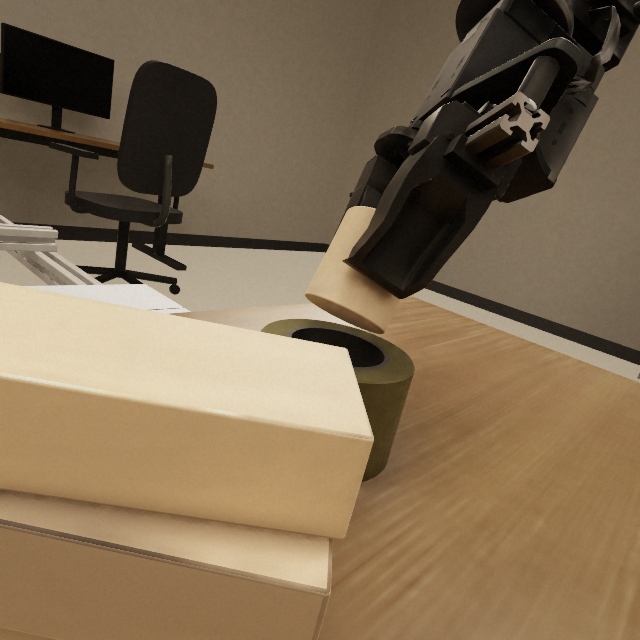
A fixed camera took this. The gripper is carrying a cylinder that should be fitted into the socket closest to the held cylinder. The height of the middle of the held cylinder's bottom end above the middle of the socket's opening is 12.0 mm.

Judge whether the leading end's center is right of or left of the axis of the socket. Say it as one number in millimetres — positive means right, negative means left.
-1

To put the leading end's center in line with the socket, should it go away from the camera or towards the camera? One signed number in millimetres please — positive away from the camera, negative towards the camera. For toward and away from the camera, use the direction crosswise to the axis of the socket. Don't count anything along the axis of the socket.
4

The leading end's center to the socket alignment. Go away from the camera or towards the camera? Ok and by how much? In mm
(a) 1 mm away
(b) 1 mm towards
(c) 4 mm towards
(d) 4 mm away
d

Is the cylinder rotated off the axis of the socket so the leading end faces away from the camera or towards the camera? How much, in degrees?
Towards, 23°

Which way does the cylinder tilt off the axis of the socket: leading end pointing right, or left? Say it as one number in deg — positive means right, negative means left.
-12

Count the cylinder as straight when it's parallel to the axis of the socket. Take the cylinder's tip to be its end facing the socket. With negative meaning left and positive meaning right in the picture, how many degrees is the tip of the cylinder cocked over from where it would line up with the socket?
-12°
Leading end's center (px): [343, 314]
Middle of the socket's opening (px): [338, 345]
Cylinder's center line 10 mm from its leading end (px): [357, 287]
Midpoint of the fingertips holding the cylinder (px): [356, 293]
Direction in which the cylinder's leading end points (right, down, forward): [-0.44, 0.89, -0.10]
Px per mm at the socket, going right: 3.0
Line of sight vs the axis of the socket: 71°
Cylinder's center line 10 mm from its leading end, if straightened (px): [351, 284]
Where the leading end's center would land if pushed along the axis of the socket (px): [335, 349]
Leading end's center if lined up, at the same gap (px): [346, 312]
